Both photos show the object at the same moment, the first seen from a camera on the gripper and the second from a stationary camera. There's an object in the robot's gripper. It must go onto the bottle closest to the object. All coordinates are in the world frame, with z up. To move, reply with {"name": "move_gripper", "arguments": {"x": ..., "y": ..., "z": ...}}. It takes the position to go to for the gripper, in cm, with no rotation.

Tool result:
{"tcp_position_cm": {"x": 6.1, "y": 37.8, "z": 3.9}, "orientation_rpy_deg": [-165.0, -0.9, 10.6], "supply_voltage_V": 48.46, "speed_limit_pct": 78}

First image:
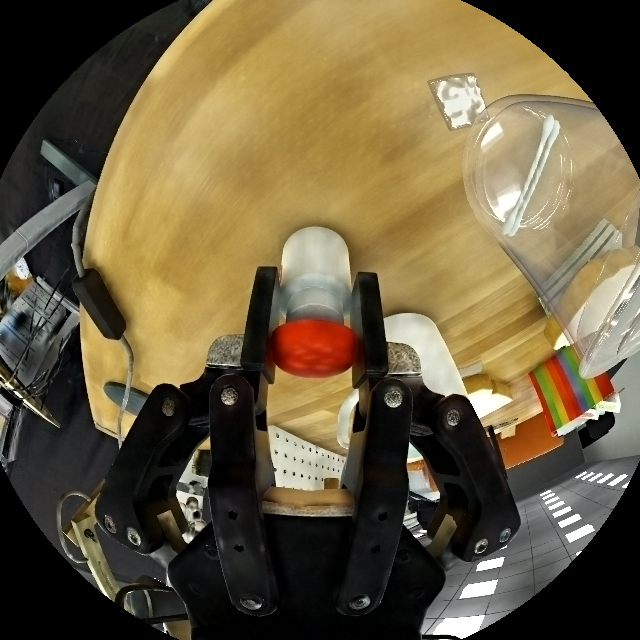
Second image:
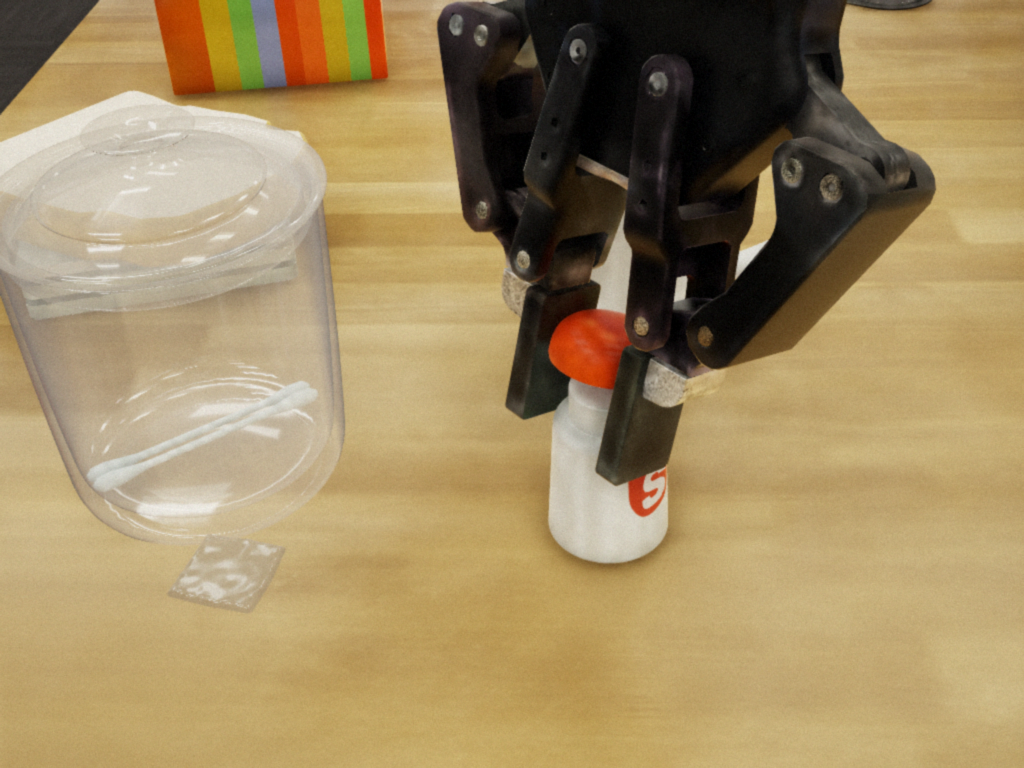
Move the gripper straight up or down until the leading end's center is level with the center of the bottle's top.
{"name": "move_gripper", "arguments": {"x": 6.1, "y": 37.8, "z": 3.1}}
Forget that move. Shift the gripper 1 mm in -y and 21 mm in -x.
{"name": "move_gripper", "arguments": {"x": 4.0, "y": 37.7, "z": 3.9}}
